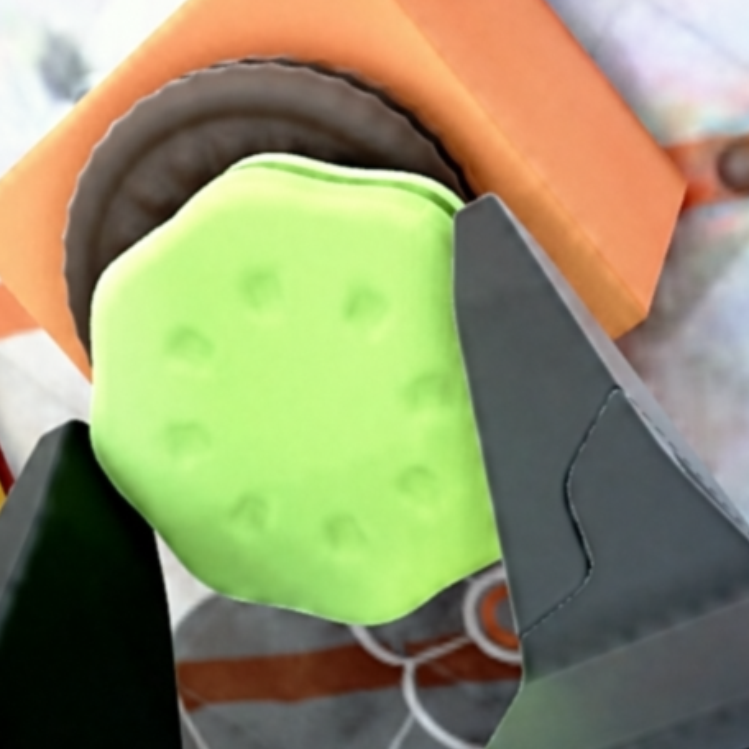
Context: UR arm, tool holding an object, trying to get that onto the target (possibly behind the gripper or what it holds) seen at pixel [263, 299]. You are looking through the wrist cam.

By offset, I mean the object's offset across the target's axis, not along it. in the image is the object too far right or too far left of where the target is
too far right
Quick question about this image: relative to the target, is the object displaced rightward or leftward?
It's displaced rightward.
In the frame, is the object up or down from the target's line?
It's down from the line in the frame.
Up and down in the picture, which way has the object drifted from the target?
Down
